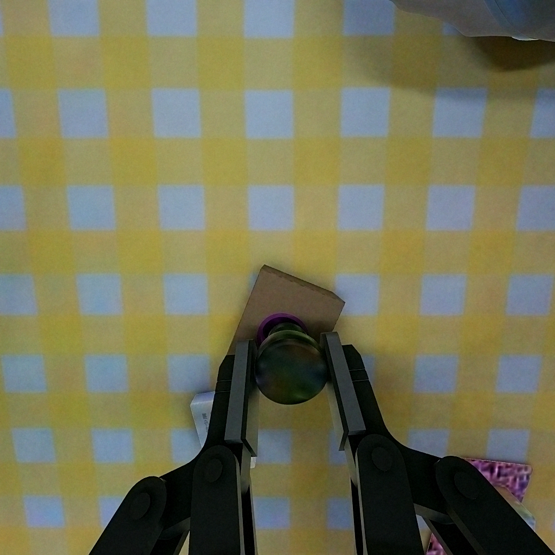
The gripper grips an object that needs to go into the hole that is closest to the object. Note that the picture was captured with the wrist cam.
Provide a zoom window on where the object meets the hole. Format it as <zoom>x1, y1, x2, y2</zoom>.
<zoom>240, 290, 340, 390</zoom>
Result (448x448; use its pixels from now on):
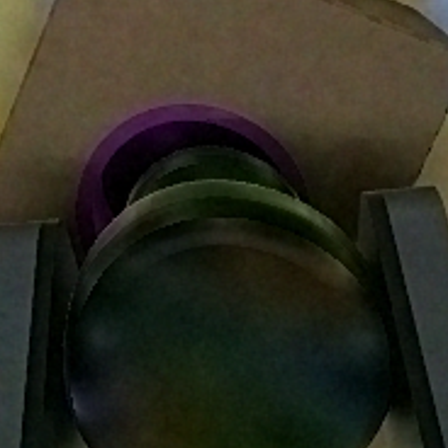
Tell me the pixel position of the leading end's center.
[214, 229]
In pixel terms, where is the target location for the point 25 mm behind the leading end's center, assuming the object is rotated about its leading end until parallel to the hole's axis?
[226, 338]
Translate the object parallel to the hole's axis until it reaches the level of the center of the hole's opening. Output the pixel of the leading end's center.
[213, 218]
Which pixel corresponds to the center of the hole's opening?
[192, 214]
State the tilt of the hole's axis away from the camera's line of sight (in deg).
22°
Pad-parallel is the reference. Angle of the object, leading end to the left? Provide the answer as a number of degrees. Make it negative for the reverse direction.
0
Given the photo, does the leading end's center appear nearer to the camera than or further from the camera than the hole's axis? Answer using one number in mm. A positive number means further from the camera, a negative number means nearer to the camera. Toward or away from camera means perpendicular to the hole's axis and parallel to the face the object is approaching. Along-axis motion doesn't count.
1
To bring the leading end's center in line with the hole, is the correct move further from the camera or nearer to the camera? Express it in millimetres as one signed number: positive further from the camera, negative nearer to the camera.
-1
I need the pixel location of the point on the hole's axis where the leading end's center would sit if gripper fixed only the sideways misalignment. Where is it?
[193, 225]
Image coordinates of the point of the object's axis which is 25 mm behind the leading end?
[220, 348]
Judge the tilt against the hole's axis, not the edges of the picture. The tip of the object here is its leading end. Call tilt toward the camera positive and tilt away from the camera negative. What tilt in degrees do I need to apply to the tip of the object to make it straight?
-2°
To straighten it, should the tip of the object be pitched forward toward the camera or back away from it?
The tip should be pitched back away from the camera.
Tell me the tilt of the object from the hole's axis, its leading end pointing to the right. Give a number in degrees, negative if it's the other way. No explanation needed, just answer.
1
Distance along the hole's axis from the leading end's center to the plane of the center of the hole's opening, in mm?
3 mm
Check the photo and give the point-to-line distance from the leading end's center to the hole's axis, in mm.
2 mm
